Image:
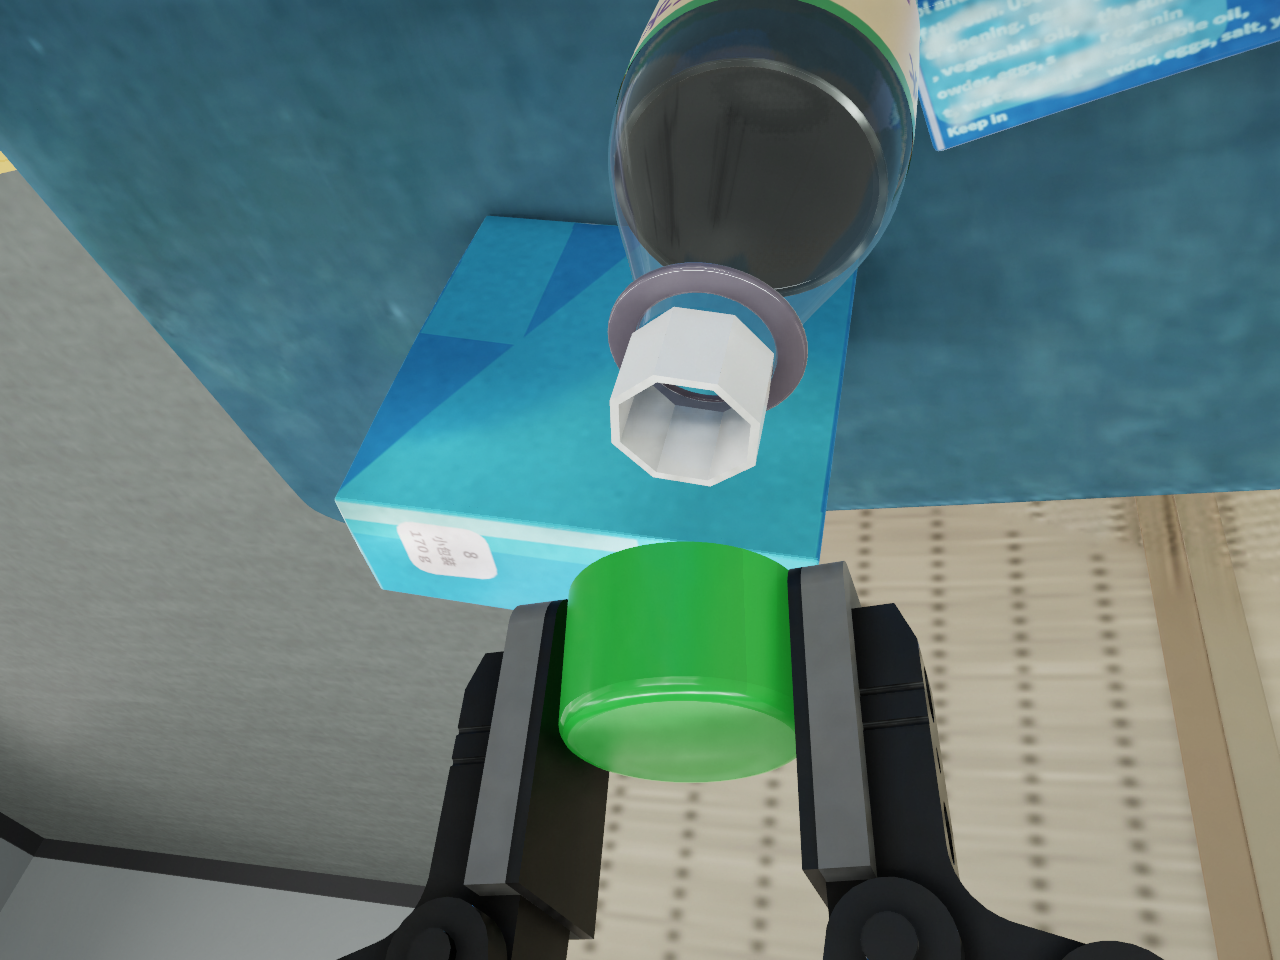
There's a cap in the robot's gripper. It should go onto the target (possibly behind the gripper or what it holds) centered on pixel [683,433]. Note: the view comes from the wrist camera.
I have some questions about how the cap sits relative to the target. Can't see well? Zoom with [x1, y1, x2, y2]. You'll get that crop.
[370, 220, 1090, 940]
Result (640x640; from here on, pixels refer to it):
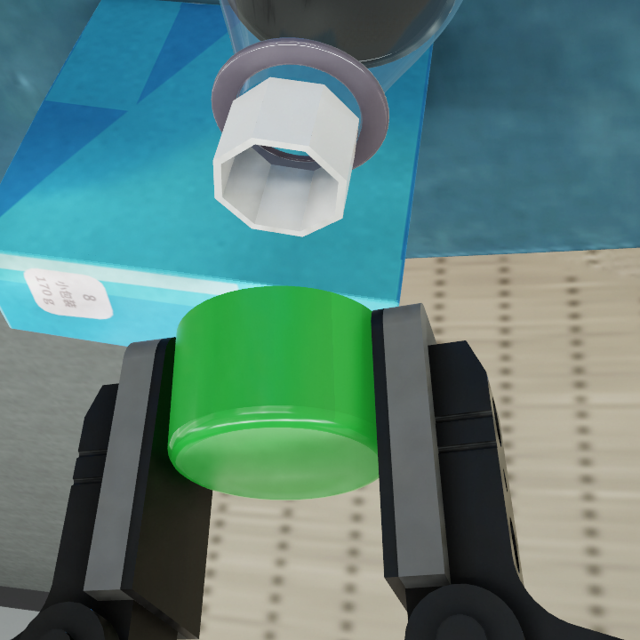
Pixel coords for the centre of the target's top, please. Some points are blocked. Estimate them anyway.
(278, 189)
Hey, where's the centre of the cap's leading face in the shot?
(280, 340)
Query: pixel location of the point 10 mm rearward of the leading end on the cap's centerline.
(280, 404)
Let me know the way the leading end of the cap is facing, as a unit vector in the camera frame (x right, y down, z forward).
[0.03, -0.82, 0.57]
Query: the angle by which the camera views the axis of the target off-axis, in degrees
48
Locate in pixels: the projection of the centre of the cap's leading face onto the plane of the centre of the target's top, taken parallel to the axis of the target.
(318, 172)
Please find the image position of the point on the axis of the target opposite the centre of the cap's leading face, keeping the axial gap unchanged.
(235, 353)
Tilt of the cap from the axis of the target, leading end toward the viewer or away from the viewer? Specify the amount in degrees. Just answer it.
4° toward
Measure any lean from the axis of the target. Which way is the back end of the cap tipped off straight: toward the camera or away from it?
The back end is tipped away from the camera.
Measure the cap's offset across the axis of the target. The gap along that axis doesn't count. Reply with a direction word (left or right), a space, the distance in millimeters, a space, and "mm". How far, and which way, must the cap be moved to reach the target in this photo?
left 6 mm
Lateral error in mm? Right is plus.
6 mm
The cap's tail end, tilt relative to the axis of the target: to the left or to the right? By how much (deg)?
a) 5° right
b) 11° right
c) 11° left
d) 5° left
b
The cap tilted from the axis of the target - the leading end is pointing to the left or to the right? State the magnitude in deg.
11° left
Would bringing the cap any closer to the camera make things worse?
Yes
